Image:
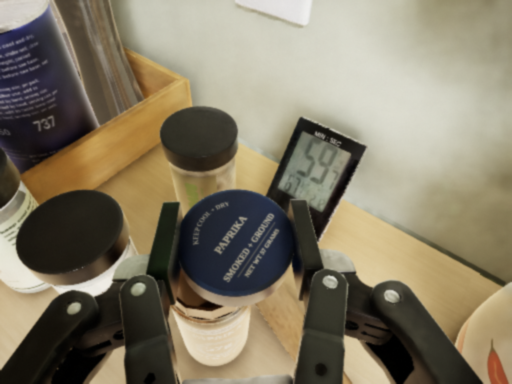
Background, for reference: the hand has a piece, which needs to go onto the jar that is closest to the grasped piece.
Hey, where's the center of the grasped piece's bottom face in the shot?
(236,250)

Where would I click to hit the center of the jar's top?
(208,265)

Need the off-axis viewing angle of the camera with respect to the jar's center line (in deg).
28 degrees

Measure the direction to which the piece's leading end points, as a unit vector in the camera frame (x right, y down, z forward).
[-0.04, 0.57, 0.82]

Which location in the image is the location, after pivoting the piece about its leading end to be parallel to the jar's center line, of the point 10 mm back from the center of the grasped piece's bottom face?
(235,238)

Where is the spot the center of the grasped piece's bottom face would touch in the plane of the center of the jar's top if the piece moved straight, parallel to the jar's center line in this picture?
(236,264)

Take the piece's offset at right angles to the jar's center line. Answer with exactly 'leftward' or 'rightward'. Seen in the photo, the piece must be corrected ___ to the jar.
leftward

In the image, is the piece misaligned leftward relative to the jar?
No

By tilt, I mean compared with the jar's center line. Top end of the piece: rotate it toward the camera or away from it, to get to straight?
Away

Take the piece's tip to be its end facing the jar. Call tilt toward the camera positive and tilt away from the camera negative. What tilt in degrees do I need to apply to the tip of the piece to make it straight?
+5°

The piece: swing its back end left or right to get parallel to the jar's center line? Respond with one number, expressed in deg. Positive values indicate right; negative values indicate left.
1
